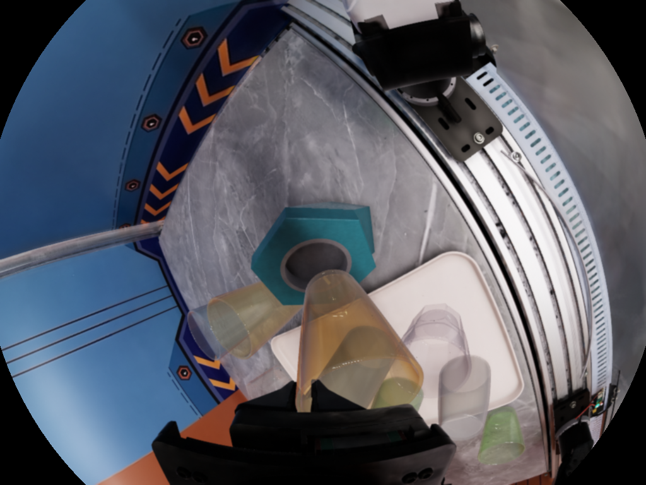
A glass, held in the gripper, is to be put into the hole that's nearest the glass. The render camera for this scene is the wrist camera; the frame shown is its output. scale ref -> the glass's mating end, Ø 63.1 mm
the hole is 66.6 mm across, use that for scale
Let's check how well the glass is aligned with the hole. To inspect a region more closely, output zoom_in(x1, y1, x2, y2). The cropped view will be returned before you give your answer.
zoom_in(120, 160, 410, 450)
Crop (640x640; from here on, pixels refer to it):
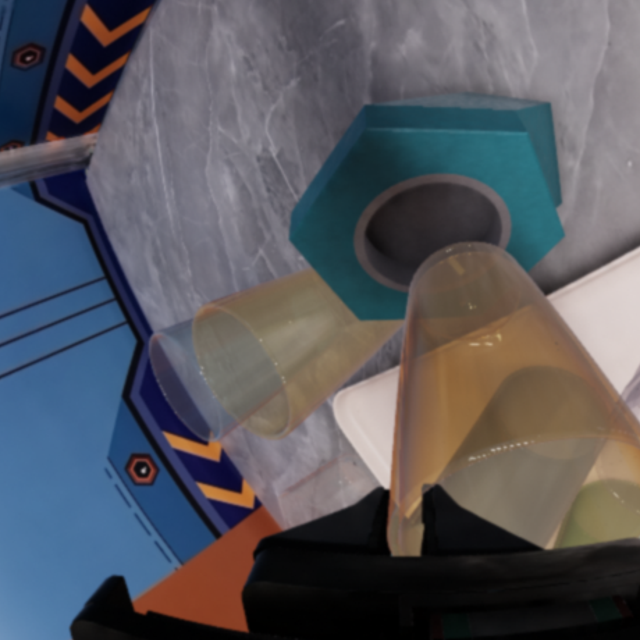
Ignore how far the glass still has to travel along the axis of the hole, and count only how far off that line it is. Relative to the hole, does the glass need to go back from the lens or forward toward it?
Forward toward the lens, 32 mm.
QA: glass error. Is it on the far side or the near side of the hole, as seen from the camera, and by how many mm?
Far side, 32 mm
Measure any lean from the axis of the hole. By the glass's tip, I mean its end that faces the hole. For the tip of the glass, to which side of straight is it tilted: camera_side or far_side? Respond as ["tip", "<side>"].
["tip", "far_side"]
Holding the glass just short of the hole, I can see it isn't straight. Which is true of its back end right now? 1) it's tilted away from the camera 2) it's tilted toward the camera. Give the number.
2
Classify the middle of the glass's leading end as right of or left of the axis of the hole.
right
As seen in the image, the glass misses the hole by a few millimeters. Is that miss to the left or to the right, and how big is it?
To the right, 10 mm
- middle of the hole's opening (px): (433, 239)
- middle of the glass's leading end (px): (467, 293)
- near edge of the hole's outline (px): (419, 185)
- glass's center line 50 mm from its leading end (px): (485, 352)
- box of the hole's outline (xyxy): [363, 182, 501, 287]
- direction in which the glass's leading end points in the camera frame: [-0.11, -0.30, 0.95]
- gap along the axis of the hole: 11 mm
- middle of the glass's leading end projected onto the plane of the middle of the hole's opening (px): (463, 278)
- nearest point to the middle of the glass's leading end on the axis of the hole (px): (437, 255)
